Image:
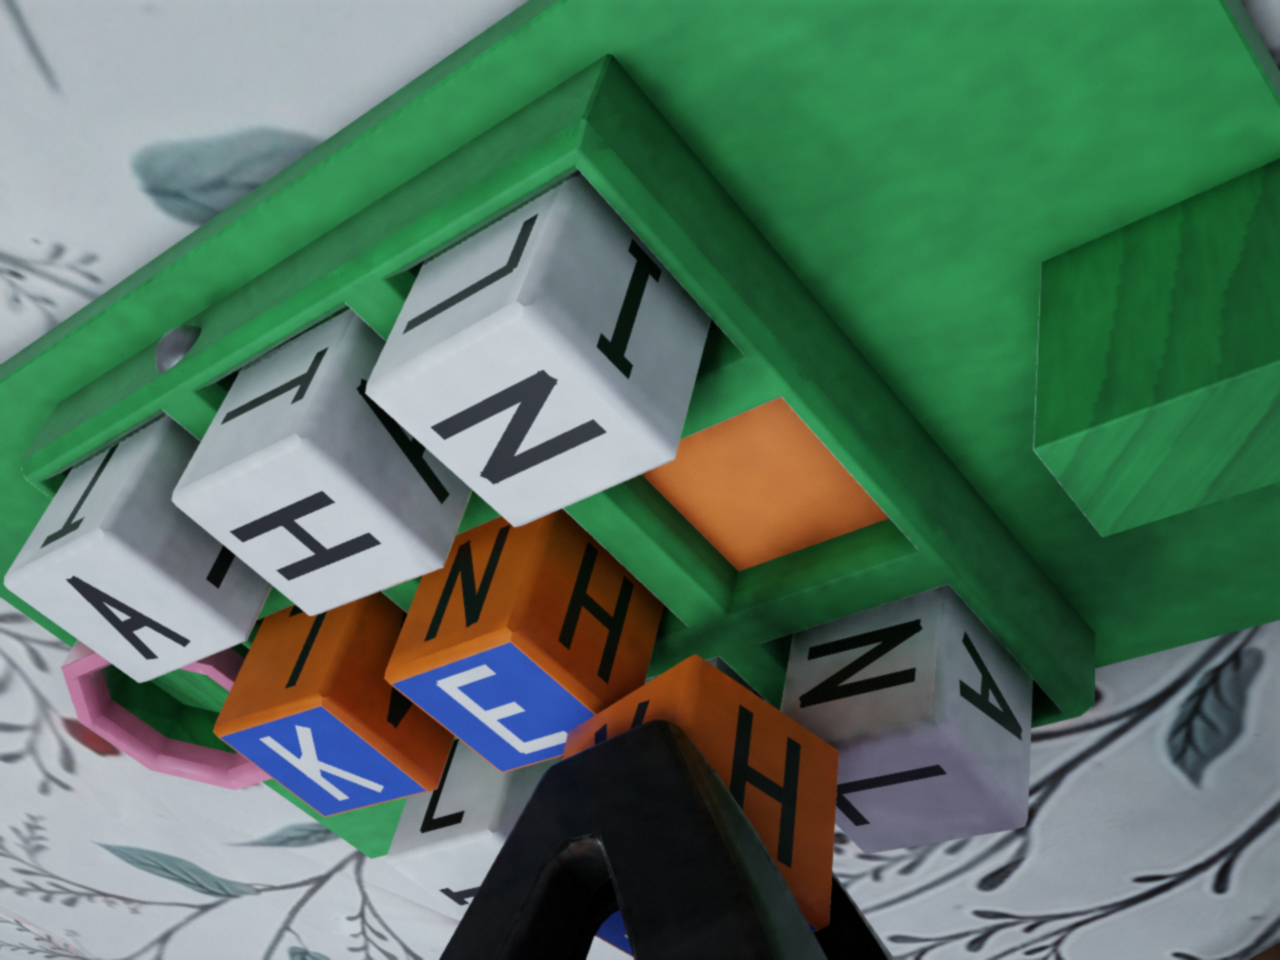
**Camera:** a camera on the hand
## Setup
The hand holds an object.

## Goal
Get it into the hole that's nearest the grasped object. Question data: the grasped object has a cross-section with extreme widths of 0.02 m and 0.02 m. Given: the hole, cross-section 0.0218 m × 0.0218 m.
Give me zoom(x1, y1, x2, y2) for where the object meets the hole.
zoom(450, 260, 1150, 960)
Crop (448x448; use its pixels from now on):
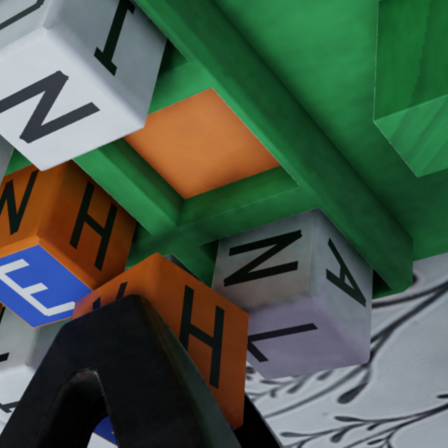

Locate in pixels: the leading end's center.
[161, 305]

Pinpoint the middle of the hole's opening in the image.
[193, 163]

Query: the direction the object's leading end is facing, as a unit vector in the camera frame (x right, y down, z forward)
[0.14, -0.69, 0.71]

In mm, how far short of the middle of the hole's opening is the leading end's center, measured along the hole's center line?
17.7 mm

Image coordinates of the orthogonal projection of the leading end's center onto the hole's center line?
[175, 253]

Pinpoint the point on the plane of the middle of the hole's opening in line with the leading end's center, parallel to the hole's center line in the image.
[180, 217]

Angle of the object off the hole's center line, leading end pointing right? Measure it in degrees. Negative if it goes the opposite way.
-3

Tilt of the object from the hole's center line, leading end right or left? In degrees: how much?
Left, 3°

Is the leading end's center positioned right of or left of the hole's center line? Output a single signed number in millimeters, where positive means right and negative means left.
-0.4

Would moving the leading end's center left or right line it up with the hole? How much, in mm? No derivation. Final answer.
Right, 0.4 mm

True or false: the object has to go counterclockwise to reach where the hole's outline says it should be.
False.

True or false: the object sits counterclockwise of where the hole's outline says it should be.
True.

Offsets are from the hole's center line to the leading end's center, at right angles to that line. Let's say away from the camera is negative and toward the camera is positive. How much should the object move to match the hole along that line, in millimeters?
+14.1 mm

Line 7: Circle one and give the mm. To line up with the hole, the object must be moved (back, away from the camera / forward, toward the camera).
Forward, toward the camera, 14.1 mm

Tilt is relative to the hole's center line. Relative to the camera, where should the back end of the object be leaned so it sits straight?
Away from the camera

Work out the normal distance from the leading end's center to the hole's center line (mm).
14.1 mm
